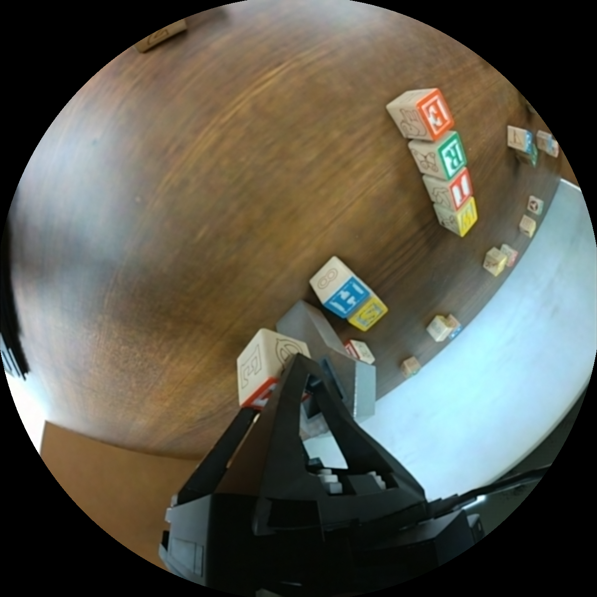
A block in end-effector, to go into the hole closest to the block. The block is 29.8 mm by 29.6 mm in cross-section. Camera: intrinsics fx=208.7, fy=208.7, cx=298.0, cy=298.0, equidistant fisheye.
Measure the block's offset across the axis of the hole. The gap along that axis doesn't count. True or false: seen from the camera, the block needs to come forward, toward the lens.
False
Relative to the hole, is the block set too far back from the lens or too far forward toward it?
Too far forward toward the lens, 5 mm.
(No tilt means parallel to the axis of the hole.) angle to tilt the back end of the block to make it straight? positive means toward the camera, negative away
+8°
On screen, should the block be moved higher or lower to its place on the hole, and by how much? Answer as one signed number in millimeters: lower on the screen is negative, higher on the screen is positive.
-5 mm
